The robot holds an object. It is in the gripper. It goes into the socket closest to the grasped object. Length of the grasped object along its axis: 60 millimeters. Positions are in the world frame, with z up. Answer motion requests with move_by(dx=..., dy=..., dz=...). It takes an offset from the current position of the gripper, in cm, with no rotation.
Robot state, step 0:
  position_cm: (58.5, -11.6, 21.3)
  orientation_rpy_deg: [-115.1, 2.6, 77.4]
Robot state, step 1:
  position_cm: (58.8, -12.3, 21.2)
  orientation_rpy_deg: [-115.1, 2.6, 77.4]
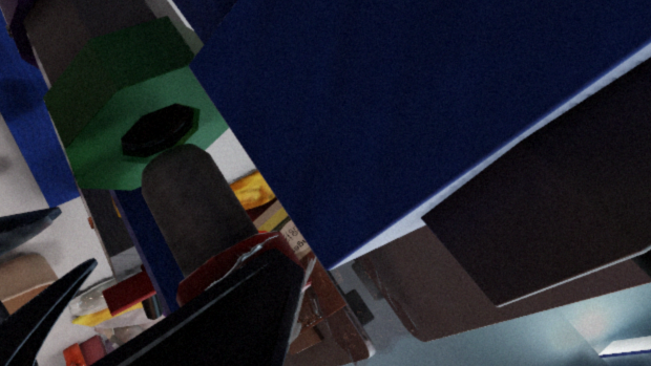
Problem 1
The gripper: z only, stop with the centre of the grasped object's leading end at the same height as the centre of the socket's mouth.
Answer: move_by(dx=0.0, dy=0.0, dz=-1.3)

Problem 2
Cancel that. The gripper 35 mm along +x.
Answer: move_by(dx=3.5, dy=0.0, dz=0.0)
